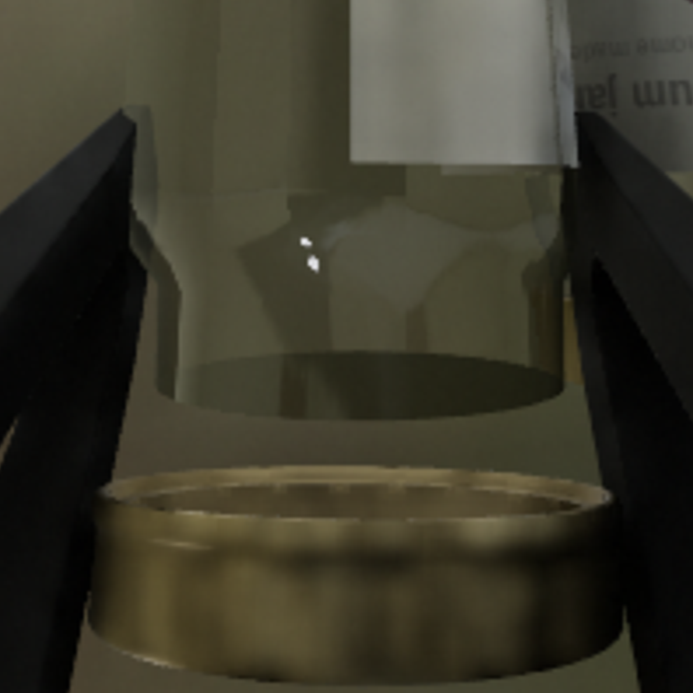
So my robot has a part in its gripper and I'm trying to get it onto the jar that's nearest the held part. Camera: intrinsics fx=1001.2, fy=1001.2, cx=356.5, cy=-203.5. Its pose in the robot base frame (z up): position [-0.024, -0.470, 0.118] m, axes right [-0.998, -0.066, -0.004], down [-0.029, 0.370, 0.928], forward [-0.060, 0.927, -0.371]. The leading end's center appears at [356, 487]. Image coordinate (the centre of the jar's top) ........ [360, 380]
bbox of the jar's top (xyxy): [154, 351, 565, 422]
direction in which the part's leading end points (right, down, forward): [0.01, -0.87, 0.50]
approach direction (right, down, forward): [0.00, -0.93, 0.37]
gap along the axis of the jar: 8 mm
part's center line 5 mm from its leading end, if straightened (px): [356, 552]
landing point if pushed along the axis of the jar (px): [356, 391]

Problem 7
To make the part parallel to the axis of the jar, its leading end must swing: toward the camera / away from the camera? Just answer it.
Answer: toward

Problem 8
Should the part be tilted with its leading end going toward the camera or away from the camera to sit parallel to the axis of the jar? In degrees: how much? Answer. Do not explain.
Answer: 8 deg toward

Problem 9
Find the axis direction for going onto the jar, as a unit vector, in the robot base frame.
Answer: [0.00, 0.00, -1.00]

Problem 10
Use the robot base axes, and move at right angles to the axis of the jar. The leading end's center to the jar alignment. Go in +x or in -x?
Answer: -x

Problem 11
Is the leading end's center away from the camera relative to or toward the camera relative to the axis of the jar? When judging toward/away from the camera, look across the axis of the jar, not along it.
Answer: toward

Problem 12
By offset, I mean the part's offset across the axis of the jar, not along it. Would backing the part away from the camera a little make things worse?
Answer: No

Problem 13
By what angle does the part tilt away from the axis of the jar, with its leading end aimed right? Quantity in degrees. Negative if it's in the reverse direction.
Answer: 0

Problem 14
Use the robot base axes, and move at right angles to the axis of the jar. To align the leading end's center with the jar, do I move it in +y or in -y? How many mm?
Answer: 6 mm +y
